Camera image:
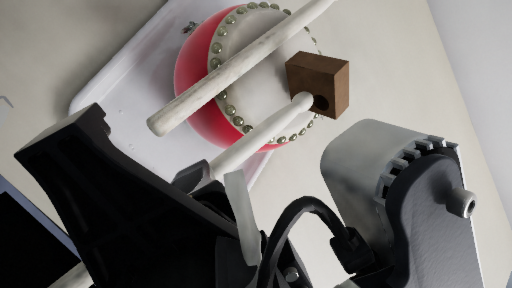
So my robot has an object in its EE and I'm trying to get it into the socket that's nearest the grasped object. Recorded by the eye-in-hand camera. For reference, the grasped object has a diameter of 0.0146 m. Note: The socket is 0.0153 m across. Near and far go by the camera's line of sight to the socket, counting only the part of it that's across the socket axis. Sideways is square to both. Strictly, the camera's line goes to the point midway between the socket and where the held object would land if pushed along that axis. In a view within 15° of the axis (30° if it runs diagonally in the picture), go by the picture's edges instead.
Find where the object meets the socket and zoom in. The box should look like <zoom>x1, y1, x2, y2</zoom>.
<zoom>270, 40, 370, 140</zoom>
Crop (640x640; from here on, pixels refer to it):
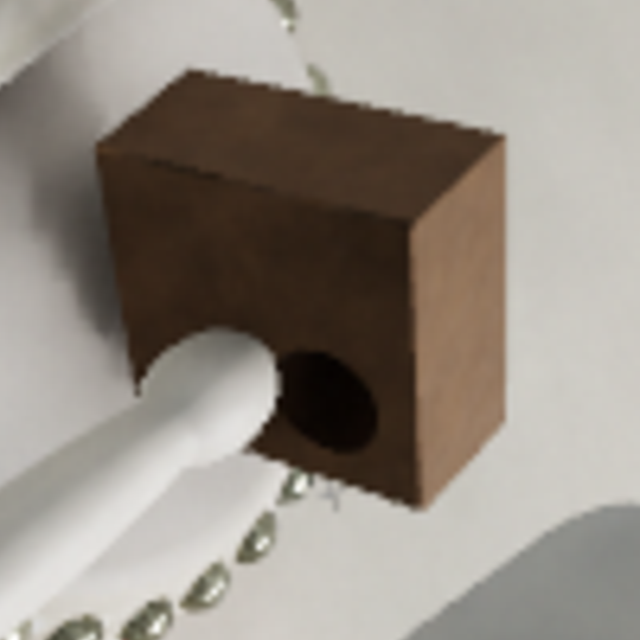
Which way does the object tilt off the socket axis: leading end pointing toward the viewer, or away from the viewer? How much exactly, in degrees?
6° toward
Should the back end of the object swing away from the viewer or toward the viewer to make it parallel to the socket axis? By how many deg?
6° toward
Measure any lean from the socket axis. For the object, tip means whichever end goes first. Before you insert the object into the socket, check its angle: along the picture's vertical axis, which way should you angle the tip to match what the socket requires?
Up
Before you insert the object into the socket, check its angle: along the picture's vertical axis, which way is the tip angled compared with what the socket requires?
Down
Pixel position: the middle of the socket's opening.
(324, 401)
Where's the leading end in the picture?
(261, 354)
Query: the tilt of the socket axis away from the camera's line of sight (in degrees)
50
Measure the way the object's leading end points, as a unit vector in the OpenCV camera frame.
[0.74, -0.59, 0.33]
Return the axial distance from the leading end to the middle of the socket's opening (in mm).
2.5
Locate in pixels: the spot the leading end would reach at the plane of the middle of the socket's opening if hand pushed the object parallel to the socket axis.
(272, 343)
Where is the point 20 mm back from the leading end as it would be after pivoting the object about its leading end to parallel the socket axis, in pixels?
(164, 447)
